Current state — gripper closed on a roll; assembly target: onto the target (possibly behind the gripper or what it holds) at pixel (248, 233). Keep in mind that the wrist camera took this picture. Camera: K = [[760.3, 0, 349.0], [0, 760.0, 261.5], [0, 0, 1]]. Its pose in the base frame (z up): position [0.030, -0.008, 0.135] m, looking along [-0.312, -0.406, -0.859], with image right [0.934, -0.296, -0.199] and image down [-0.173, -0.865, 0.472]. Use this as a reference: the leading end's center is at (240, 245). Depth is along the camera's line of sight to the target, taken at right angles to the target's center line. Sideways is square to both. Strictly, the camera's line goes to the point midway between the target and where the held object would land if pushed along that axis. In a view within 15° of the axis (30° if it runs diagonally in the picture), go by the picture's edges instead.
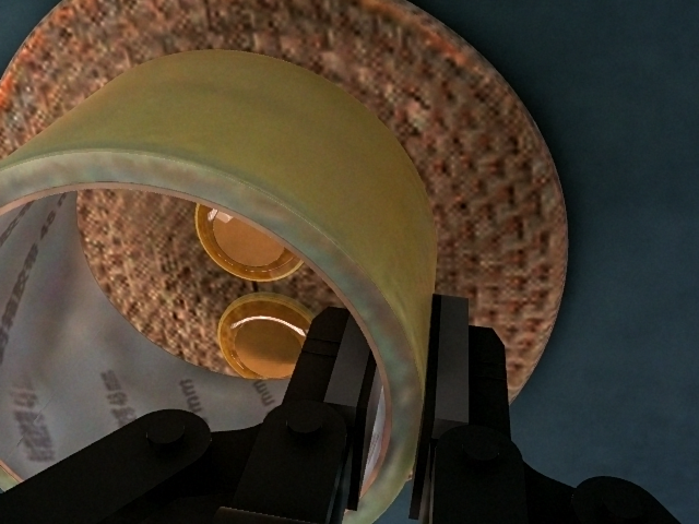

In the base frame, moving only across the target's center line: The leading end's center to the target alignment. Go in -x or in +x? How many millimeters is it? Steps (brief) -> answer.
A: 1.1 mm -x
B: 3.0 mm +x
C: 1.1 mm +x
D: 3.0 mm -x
Move right ≈ 0.1 mm, along [0.61, -0.79, 0.00]
Move away from the camera ≈ 3.9 mm, along [-0.79, -0.61, 0.00]
x: 0.1 × 0.61 + 3.9 × -0.79 = -3.0 mm
Final answer: D

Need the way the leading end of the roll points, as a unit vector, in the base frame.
[-0.05, 0.05, -1.00]

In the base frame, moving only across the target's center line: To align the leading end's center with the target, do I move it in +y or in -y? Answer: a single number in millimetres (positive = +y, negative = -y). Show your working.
Move right ≈ 0.1 mm, along [0.61, -0.79, 0.00]
Move away from the camera ≈ 3.9 mm, along [-0.79, -0.61, 0.00]
y: 0.1 × -0.79 + 3.9 × -0.61 = -2.5 mm
Final answer: -2.5

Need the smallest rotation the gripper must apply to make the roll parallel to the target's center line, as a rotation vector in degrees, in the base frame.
[-3, -3, 0]

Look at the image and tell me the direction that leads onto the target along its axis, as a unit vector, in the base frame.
[0.00, 0.00, -1.00]

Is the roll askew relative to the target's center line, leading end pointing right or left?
Left

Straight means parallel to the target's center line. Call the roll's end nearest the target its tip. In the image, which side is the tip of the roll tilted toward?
Left

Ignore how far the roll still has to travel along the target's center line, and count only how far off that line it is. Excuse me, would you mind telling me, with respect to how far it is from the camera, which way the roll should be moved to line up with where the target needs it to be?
Farther from the camera

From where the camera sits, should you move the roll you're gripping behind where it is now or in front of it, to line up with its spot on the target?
Behind
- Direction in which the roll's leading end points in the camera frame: [0.14, -0.50, 0.85]
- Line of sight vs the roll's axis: 33 deg
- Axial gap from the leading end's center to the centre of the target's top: 12.4 mm
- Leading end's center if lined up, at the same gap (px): (232, 257)
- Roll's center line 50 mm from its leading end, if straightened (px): (145, 378)
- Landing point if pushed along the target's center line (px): (256, 222)
